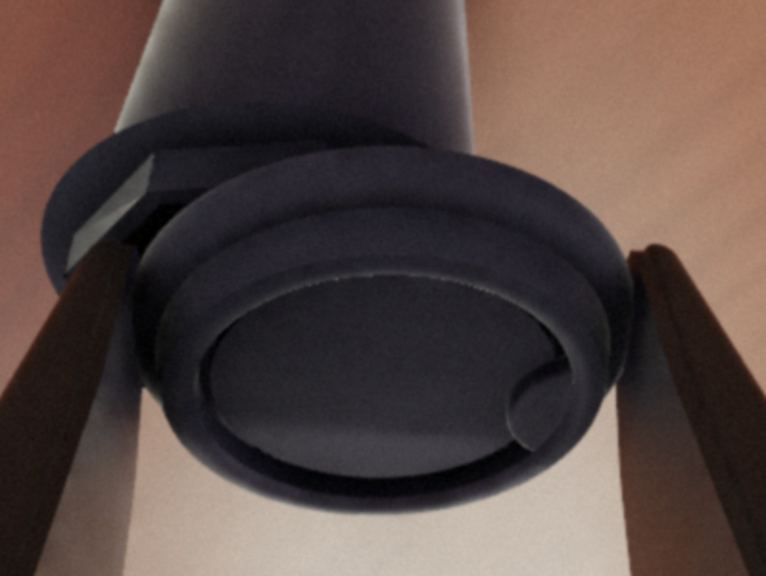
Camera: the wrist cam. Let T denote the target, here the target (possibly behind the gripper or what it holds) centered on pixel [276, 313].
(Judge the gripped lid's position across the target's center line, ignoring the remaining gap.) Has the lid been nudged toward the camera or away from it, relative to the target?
Toward it
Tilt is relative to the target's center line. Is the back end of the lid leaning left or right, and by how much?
Right, 4°
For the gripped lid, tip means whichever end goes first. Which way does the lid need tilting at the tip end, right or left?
Right
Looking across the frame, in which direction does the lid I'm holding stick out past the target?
To the right.
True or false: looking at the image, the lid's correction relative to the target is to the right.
False
